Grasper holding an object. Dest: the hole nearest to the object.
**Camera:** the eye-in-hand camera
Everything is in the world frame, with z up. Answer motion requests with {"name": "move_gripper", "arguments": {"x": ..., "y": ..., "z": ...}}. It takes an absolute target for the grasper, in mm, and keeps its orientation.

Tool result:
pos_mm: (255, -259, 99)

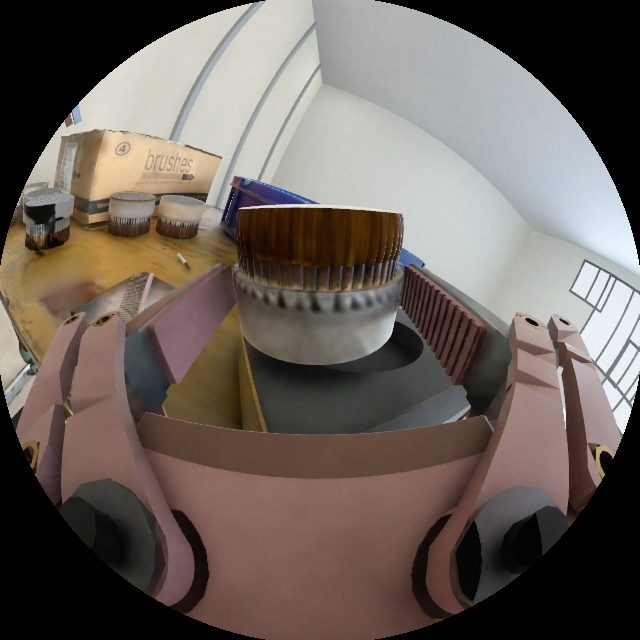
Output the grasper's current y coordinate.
-259 mm
